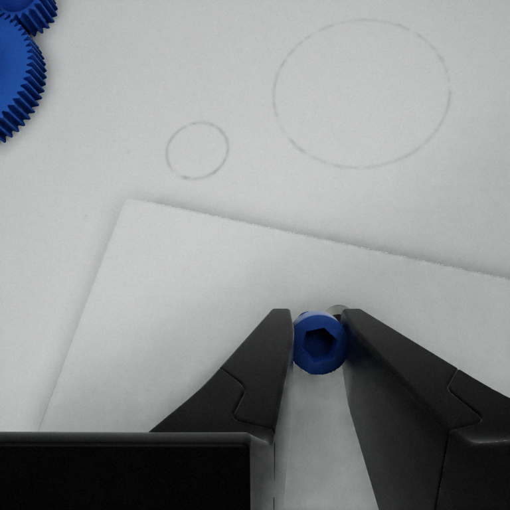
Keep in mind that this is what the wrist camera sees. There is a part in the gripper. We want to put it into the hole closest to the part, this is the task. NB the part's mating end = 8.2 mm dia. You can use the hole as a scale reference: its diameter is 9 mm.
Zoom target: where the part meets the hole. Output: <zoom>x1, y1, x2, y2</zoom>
<zoom>250, 240, 400, 390</zoom>
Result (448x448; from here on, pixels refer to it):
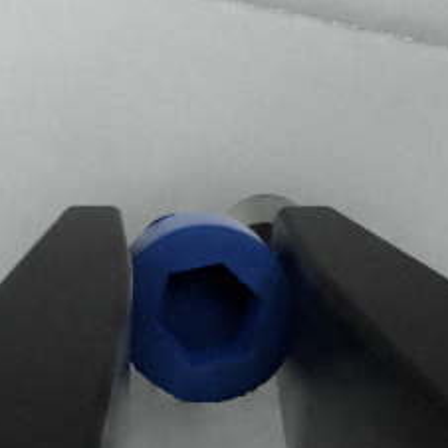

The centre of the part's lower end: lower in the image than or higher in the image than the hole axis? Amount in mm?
Lower, 2 mm

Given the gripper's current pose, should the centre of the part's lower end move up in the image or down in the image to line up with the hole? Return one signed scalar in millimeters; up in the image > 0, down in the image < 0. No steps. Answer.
2

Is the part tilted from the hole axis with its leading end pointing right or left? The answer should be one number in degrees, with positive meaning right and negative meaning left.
-6

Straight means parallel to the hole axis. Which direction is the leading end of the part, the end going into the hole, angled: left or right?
left

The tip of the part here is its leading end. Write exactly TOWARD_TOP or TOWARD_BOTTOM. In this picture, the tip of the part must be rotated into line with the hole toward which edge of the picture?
TOWARD_BOTTOM

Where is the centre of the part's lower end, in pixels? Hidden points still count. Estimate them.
(179, 257)

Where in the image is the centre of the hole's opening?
(266, 242)

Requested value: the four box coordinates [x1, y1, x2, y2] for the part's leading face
[133, 212, 224, 303]

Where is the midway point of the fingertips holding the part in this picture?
(177, 270)

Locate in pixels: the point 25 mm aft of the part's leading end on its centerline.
(202, 304)

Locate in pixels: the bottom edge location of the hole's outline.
(269, 291)

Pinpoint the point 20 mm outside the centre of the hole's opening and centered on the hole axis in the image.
(270, 200)

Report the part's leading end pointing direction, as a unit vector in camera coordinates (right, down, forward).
[0.04, 0.01, 1.00]

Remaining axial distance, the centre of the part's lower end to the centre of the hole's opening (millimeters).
Can't tell exactly from nearly end-on: roughly 0 to 8 mm. A look from the side would settle it.

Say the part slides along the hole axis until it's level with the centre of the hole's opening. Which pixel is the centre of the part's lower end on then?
(181, 267)

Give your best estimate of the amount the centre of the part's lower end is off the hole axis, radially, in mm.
8 mm
